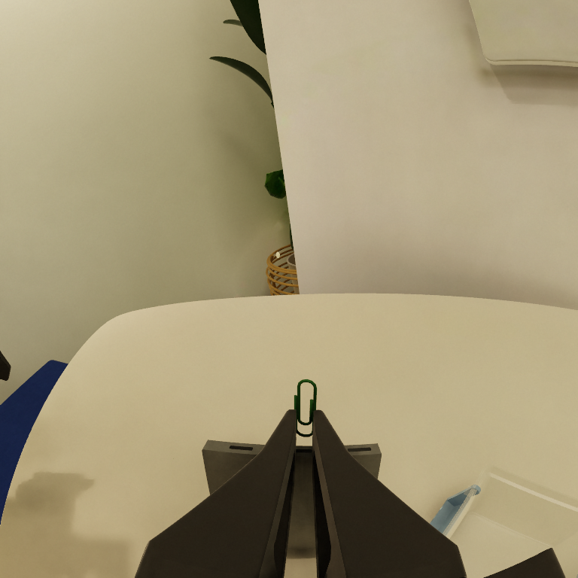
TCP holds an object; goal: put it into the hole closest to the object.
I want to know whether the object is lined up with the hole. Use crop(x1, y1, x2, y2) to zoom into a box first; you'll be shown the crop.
crop(220, 350, 350, 480)
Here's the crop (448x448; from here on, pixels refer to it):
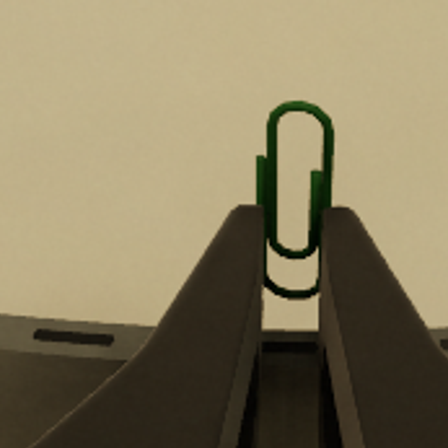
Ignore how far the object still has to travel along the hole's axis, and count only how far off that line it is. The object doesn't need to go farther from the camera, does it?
No, it doesn't.
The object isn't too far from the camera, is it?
Yes, it is.
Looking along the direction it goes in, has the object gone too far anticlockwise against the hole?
No
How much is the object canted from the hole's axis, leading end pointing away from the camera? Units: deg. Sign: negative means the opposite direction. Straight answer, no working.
+15
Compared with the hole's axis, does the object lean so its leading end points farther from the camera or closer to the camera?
Farther
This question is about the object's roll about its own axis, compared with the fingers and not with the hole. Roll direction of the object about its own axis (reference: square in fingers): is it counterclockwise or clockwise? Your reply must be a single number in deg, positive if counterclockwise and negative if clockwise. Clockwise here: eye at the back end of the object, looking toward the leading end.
-11
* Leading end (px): [291, 298]
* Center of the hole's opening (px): [275, 347]
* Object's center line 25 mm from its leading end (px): [294, 133]
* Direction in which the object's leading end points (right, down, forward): [0.02, 0.94, 0.33]
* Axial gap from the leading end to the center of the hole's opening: 0.0024 m
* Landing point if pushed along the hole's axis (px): [291, 315]
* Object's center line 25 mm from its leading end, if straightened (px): [293, 102]
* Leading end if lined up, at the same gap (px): [276, 330]
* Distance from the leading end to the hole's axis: 0.0068 m
